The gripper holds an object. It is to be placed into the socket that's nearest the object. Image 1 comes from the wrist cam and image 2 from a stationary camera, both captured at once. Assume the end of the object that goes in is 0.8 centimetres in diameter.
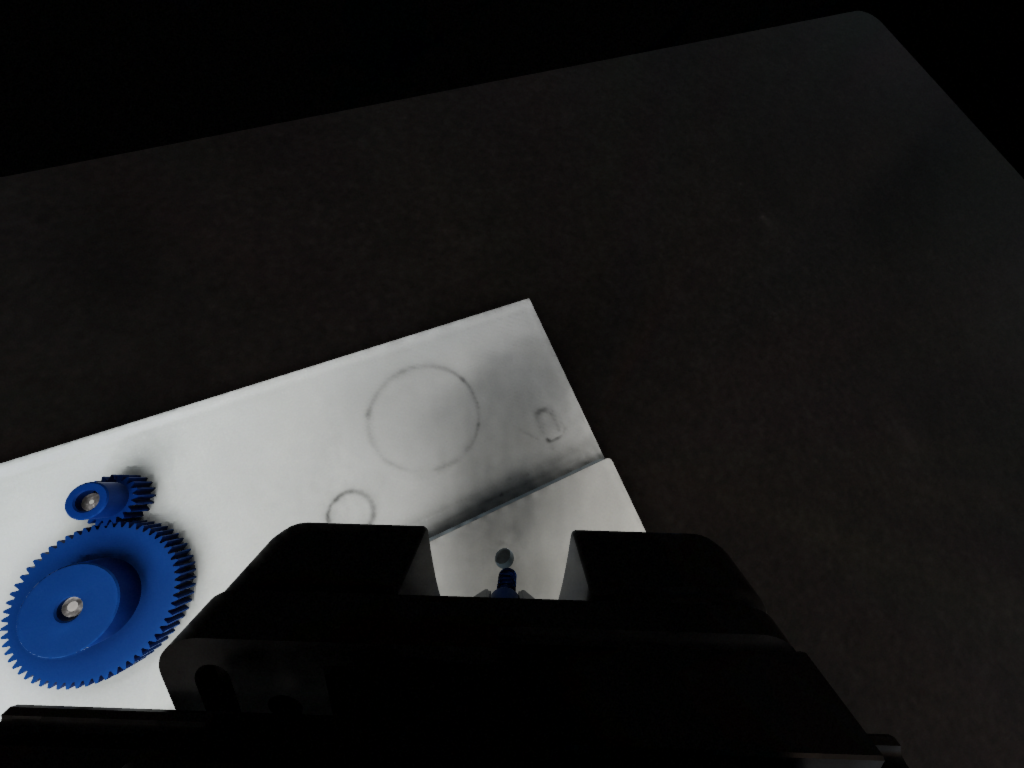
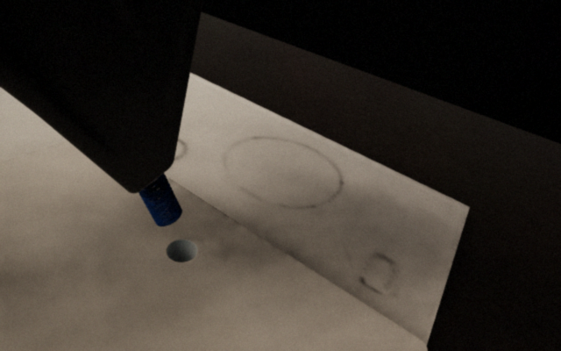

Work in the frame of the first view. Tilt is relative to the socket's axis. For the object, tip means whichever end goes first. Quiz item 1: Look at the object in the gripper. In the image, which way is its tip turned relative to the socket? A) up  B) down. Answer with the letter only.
A

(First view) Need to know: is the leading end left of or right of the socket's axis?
Left

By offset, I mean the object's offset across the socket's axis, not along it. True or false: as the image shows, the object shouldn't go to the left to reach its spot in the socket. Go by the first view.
True

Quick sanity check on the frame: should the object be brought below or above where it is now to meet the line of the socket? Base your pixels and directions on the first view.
Above

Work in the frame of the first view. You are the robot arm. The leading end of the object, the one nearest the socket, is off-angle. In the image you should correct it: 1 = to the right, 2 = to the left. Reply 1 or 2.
2

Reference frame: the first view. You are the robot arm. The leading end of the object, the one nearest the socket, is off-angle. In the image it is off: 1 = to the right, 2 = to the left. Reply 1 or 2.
1
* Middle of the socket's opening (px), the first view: (504, 558)
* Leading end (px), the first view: (507, 575)
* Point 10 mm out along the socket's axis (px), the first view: (507, 562)
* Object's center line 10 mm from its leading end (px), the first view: (506, 590)
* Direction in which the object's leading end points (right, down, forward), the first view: [0.05, -0.07, 1.00]
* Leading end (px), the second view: (168, 216)
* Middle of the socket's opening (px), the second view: (182, 250)
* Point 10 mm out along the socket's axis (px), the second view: (183, 227)
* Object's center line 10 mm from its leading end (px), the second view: (154, 189)
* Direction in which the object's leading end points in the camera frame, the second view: [0.20, 0.79, 0.58]
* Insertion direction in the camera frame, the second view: [-0.20, 0.80, 0.56]
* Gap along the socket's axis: 15.2 mm
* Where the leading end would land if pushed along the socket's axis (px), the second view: (167, 252)
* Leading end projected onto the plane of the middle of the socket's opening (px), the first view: (503, 568)
